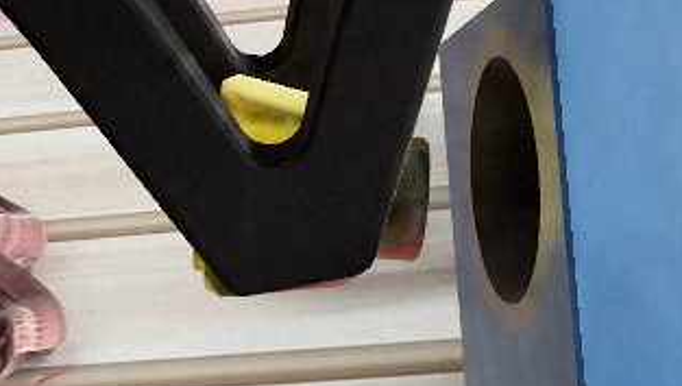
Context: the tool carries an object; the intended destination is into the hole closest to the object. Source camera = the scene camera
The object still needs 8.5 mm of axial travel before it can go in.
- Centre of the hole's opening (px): x=502, y=181
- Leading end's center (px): x=422, y=200
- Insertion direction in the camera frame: [0.96, -0.06, 0.28]
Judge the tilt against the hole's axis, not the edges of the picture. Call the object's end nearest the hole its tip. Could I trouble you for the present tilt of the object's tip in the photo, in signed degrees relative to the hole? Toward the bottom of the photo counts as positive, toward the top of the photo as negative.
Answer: +7.3°
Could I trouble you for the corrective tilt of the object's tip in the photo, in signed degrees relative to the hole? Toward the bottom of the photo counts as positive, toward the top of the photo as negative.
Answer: -7.3°
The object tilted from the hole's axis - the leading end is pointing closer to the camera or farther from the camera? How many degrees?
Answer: Closer, 6.2 deg
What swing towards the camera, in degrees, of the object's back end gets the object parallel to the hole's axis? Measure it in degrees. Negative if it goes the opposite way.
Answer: 6.2
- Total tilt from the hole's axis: 9.5 deg
